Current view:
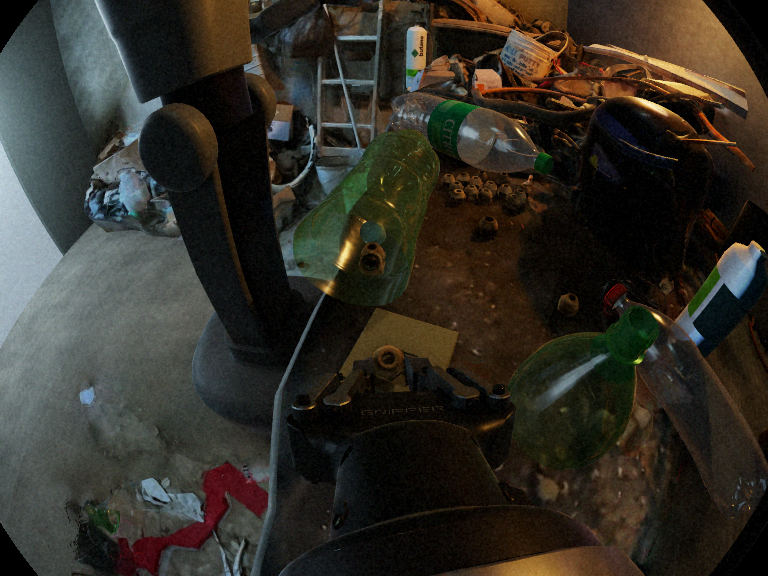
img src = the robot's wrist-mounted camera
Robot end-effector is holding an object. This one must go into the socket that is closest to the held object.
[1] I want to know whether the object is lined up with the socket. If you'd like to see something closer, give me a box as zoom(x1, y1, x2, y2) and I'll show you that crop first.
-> zoom(300, 300, 430, 430)
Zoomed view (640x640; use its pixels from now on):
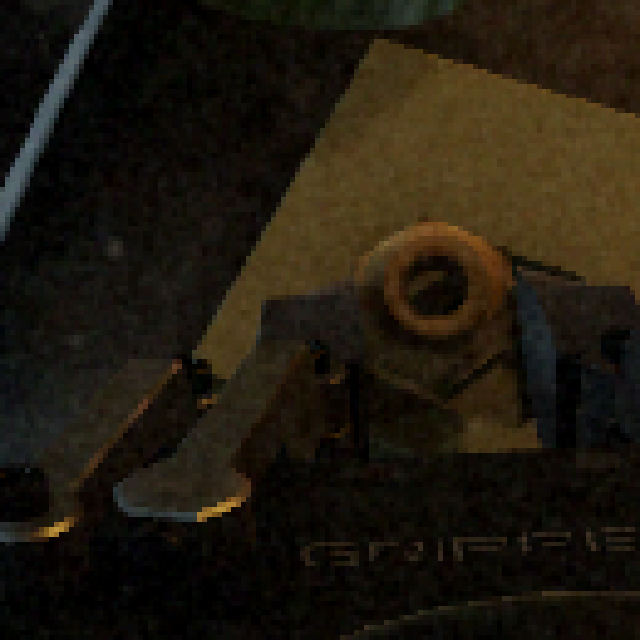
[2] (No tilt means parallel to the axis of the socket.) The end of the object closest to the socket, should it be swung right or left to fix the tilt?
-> It should be swung right.
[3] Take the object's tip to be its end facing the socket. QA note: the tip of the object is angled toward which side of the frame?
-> Left
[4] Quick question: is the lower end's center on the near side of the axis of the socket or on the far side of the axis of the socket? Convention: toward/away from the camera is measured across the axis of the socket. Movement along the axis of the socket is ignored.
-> Far side
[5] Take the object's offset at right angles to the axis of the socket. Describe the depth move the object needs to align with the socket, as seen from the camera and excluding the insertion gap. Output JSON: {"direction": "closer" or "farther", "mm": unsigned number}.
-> {"direction": "closer", "mm": 1.6}
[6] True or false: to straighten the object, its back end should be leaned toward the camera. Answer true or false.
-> false
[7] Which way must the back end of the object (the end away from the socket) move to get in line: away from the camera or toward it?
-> Away from the camera
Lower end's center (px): (433, 320)
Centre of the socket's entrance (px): (501, 335)
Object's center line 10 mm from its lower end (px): (435, 302)
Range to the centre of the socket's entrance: 24.2 cm
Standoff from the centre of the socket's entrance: 3.4 mm
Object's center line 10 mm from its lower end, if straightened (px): (429, 288)
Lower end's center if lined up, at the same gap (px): (501, 324)
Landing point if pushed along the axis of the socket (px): (434, 330)
